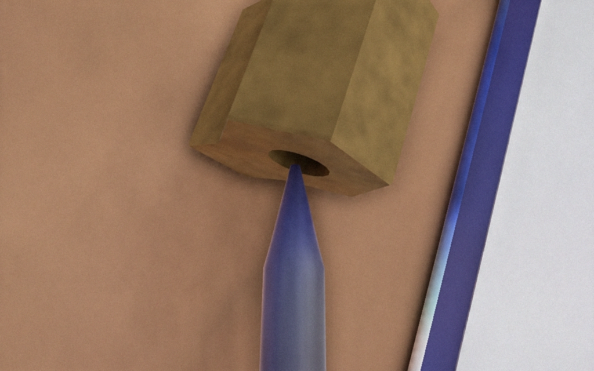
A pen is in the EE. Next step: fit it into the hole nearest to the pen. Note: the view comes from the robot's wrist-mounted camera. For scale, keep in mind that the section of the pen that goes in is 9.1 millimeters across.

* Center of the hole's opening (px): (298, 163)
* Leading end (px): (295, 165)
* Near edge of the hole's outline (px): (301, 154)
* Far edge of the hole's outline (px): (295, 171)
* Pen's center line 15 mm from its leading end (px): (294, 262)
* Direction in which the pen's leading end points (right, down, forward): [0.01, -0.98, 0.20]
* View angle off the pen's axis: 75.7°
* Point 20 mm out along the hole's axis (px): (258, 284)
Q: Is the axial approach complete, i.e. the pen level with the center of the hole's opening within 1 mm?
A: Yes
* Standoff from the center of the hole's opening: 0.9 mm
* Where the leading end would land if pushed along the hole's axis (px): (297, 160)
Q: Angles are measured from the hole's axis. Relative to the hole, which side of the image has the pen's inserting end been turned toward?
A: Left
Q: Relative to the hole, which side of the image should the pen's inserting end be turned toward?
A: Right
